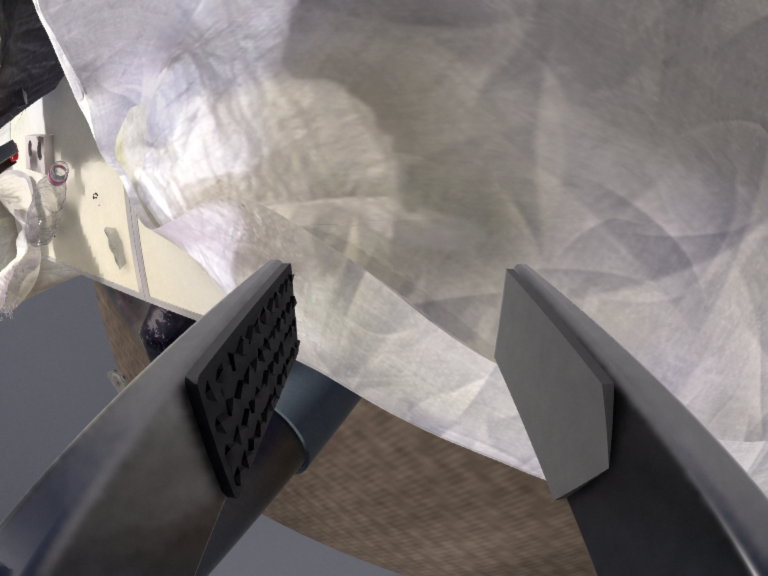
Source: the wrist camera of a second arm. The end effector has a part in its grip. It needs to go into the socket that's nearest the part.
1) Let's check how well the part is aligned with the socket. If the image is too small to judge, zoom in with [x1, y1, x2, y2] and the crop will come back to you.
[0, 90, 100, 190]
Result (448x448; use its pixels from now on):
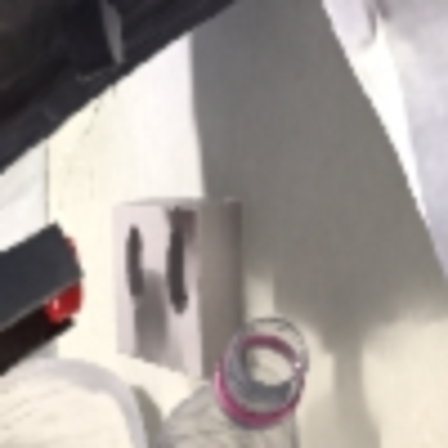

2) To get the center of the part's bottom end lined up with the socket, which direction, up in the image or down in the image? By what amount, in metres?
down, 0.0018 m

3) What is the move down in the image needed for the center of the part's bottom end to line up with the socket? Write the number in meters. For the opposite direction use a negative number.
0.0018

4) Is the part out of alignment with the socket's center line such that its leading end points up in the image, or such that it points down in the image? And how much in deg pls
up, 6°

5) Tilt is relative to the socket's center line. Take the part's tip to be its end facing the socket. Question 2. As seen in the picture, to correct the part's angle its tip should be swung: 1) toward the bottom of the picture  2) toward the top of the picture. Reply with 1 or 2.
1
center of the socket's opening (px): [135, 265]
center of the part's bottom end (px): [74, 273]
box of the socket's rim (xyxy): [126, 225, 144, 306]
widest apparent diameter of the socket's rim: 81 px
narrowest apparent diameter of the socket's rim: 18 px
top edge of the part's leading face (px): [69, 233]
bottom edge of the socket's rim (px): [137, 306]
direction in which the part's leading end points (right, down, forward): [0.41, -0.42, 0.81]
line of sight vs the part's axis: 78°
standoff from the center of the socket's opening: 0.0264 m
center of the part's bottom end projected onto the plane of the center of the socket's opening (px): [134, 261]
